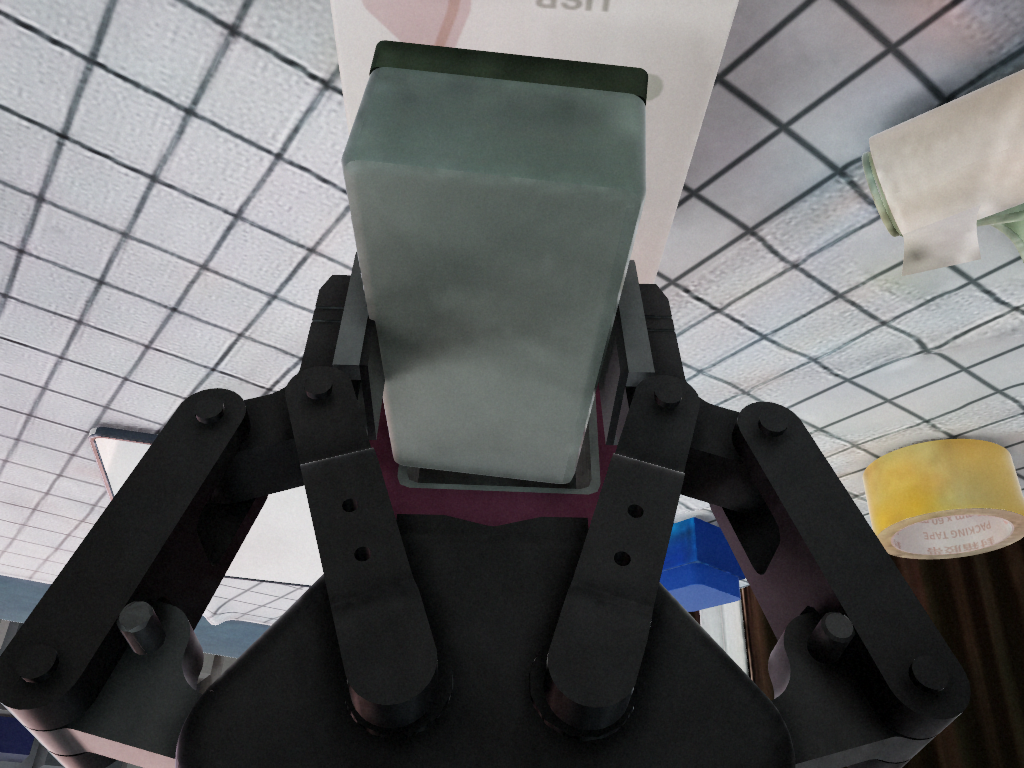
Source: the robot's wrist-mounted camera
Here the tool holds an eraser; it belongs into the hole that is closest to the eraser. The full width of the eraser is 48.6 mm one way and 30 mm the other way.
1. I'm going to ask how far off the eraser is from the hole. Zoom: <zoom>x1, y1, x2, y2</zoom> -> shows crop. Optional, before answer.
<zoom>140, 110, 760, 730</zoom>
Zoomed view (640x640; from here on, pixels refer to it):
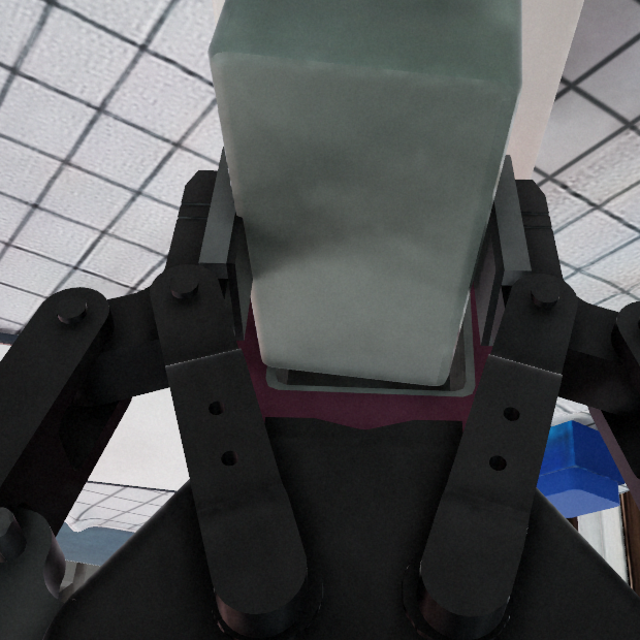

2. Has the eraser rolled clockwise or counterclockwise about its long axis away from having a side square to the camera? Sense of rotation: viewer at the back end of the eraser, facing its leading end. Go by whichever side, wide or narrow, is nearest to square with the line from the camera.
clockwise

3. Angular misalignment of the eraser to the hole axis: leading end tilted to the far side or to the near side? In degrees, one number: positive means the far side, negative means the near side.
0

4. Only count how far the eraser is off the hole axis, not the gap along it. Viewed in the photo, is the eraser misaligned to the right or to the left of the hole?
Left

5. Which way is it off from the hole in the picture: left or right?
Left

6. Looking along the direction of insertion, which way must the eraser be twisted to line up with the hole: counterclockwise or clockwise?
counterclockwise

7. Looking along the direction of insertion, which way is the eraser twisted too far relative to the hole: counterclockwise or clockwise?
clockwise

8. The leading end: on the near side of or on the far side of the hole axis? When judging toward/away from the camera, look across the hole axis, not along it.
far side

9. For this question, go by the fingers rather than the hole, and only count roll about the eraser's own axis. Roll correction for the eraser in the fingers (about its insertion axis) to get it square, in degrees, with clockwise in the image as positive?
-6°

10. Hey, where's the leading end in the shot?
(360, 329)

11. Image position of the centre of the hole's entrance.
(372, 334)

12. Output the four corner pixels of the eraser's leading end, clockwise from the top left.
(282, 272), (450, 291), (443, 389), (263, 368)

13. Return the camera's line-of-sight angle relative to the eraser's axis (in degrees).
28°

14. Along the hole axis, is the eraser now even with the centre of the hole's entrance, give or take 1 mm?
yes

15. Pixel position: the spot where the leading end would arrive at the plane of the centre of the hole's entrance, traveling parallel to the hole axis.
(360, 329)

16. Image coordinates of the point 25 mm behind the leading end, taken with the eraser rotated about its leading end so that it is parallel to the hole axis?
(362, 280)

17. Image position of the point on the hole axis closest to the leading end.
(372, 333)
